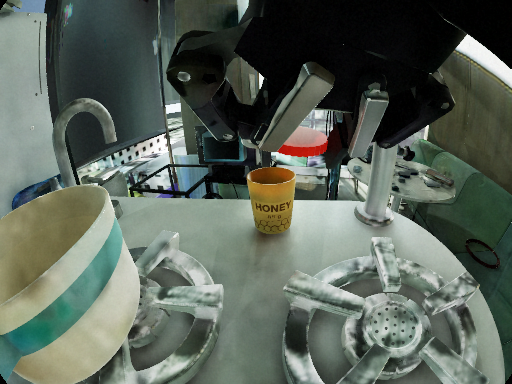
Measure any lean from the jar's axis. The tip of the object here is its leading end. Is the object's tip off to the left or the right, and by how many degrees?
The left, 4°
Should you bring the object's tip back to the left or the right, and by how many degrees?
The right, 4°
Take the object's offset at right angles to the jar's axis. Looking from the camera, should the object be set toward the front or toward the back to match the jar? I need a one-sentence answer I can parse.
It should be set toward the back.
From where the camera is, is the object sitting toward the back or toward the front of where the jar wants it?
front
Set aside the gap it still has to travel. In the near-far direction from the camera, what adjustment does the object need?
Move it farther from the camera.
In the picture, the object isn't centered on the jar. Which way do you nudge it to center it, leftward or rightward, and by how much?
Leftward, 22 mm
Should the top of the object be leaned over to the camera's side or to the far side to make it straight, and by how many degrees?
To the far side, 10 degrees.
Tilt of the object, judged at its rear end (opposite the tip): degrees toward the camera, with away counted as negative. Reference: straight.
10°
